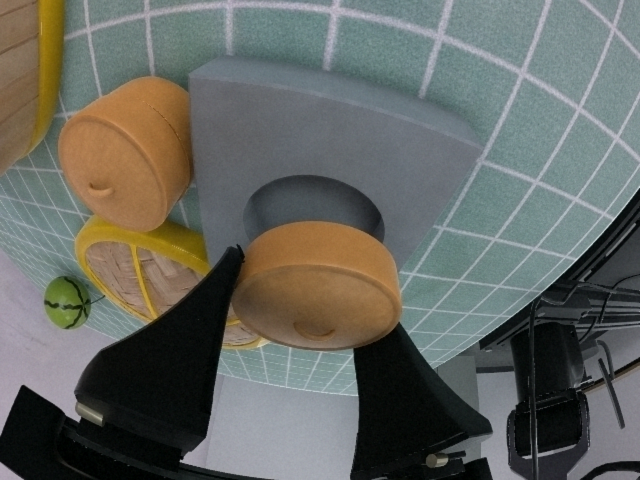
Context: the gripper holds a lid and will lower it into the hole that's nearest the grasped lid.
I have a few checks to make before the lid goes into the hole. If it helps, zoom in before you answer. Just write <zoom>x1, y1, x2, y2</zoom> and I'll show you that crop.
<zoom>140, 90, 460, 410</zoom>
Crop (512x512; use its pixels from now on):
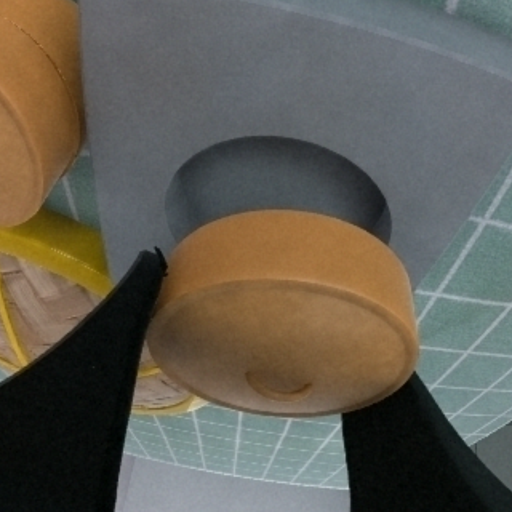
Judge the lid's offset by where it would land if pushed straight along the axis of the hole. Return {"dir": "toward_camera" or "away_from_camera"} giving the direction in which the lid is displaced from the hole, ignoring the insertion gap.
{"dir": "away_from_camera"}
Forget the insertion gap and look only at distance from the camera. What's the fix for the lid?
Move it toward the camera.
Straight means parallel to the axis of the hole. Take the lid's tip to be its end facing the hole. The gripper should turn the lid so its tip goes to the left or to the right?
So the tip goes to the right.
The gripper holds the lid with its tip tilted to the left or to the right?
The tip is tilted to the left.
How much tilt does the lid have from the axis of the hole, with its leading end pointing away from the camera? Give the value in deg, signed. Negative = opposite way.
+4
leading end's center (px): (285, 303)
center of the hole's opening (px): (275, 230)
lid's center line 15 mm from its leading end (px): (281, 356)
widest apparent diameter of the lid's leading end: 248 px
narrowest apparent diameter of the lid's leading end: 154 px
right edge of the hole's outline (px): (387, 247)
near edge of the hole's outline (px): (287, 137)
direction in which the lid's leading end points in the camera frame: [0.06, -0.70, 0.71]
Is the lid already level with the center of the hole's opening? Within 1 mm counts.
no
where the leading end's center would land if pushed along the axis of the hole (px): (294, 239)
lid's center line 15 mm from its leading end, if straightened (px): (278, 358)
